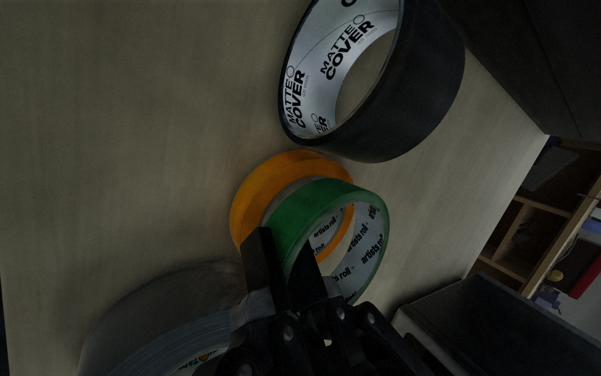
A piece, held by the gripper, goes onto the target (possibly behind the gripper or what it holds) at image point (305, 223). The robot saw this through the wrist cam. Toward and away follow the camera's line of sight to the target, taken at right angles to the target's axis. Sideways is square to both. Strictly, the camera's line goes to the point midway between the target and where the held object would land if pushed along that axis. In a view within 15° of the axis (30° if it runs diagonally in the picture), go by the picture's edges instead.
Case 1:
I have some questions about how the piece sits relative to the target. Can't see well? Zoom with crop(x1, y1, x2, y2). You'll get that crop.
crop(100, 0, 430, 330)
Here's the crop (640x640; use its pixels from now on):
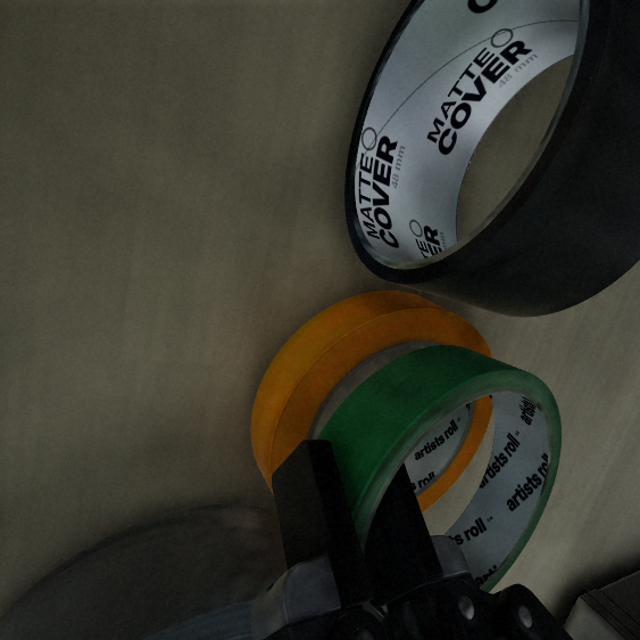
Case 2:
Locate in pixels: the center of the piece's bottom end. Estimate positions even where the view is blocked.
[416, 471]
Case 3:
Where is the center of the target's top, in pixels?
[398, 433]
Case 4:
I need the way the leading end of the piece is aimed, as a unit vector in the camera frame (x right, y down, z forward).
[-0.58, -0.31, 0.75]
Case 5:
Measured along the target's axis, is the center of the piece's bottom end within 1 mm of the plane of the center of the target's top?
no
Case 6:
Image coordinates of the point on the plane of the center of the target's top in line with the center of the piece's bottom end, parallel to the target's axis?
[375, 429]
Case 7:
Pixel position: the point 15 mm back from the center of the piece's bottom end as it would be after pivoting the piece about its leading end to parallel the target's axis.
[443, 498]
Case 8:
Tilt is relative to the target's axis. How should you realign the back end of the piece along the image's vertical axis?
Tilt it down
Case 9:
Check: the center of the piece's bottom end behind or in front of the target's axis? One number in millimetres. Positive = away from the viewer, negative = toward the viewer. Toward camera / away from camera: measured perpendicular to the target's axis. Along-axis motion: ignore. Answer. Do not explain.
-11.0
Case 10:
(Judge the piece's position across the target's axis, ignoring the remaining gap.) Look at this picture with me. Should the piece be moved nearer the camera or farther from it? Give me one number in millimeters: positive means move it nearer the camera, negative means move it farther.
-11.0 mm
